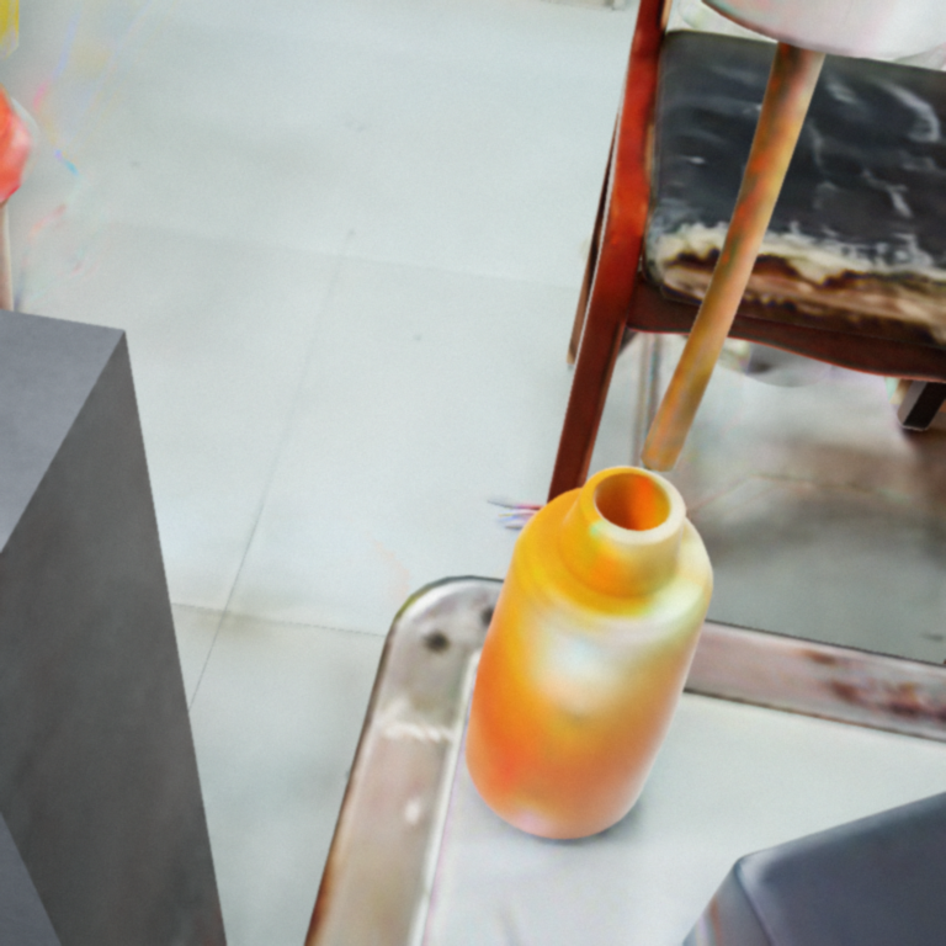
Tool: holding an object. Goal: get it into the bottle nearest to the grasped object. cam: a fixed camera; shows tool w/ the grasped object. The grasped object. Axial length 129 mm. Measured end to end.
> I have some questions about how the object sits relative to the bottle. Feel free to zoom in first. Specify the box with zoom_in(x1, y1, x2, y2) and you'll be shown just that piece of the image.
zoom_in(530, 360, 790, 620)
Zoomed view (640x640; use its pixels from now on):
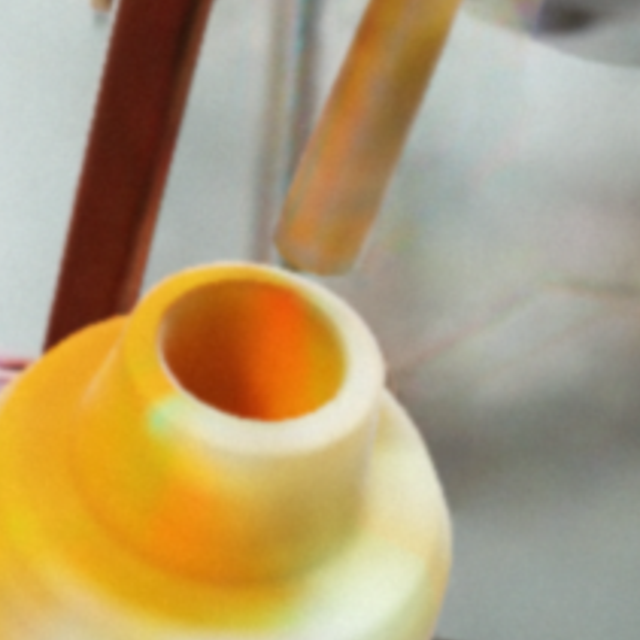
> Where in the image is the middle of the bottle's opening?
(254, 350)
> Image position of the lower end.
(314, 252)
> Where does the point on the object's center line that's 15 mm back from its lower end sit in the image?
(366, 108)
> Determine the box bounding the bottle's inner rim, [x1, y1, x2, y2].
[161, 282, 347, 421]
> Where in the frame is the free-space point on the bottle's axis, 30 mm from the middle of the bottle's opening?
(341, 66)
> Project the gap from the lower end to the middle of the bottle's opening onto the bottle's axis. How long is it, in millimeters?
12.6 mm
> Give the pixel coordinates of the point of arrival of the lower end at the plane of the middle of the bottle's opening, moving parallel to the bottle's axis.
(279, 364)
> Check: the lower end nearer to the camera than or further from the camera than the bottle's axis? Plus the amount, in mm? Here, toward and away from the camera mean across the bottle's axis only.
0.6 mm nearer
